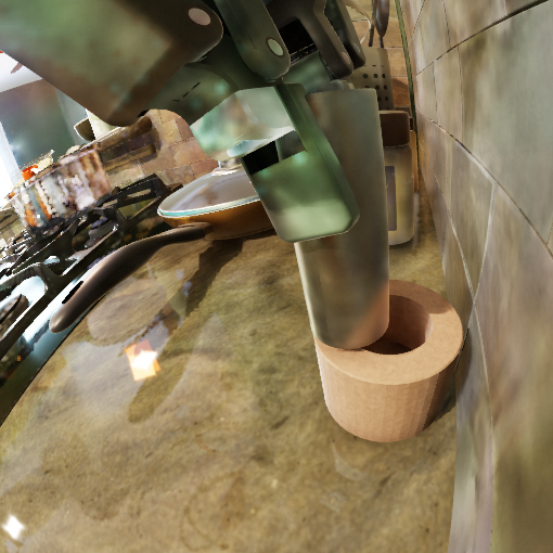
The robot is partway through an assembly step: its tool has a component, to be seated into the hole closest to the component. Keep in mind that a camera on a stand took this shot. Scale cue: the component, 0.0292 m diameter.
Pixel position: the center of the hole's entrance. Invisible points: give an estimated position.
x=388, y=321
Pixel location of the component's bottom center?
x=349, y=322
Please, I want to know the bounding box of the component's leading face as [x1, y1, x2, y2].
[311, 298, 388, 350]
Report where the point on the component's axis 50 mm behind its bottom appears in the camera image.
x=334, y=189
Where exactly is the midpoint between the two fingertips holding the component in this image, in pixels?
x=342, y=213
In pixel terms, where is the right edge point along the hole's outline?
x=432, y=321
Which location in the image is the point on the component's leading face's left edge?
x=311, y=323
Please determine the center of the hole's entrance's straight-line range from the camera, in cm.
11.9 cm
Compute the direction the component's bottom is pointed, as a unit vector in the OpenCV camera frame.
[0.19, 0.72, 0.67]
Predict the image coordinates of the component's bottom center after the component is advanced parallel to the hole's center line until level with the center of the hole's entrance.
x=350, y=326
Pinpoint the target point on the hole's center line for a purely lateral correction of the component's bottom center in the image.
x=388, y=317
